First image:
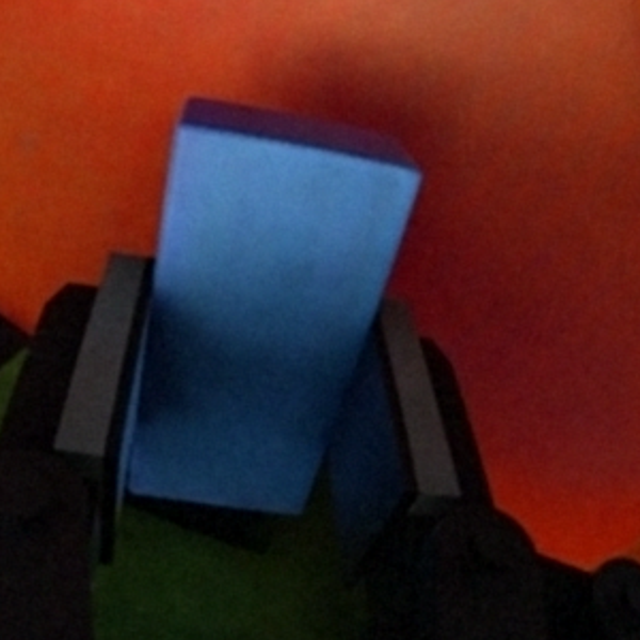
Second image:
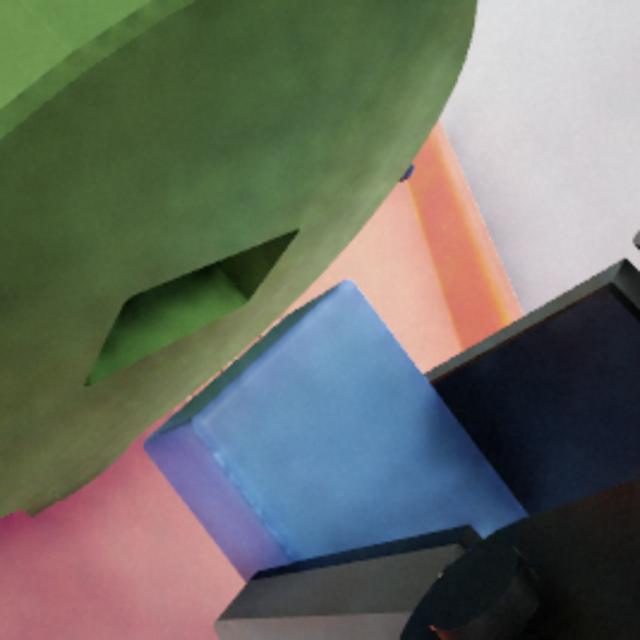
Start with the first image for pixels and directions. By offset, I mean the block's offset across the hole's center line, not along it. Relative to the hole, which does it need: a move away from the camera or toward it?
away

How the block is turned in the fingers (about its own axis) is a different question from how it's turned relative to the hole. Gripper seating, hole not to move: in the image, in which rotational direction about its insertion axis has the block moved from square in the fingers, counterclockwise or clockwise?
Clockwise

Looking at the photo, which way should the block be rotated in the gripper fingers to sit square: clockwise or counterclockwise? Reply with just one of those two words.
counterclockwise

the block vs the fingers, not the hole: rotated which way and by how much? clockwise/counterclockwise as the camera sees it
clockwise, 1.8°

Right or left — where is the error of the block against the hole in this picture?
Right

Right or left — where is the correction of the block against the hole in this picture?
Left

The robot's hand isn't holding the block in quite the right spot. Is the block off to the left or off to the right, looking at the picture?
It's off to the right.

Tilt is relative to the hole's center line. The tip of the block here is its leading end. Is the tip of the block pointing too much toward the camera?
Yes

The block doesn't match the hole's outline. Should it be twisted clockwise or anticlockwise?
clockwise

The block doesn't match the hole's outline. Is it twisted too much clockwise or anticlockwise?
anticlockwise

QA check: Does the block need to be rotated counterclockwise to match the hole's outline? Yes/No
No

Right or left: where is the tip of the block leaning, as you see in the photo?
right

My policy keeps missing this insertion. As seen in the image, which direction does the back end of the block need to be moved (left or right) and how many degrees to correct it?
Right, 8.4 degrees

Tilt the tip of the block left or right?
Left
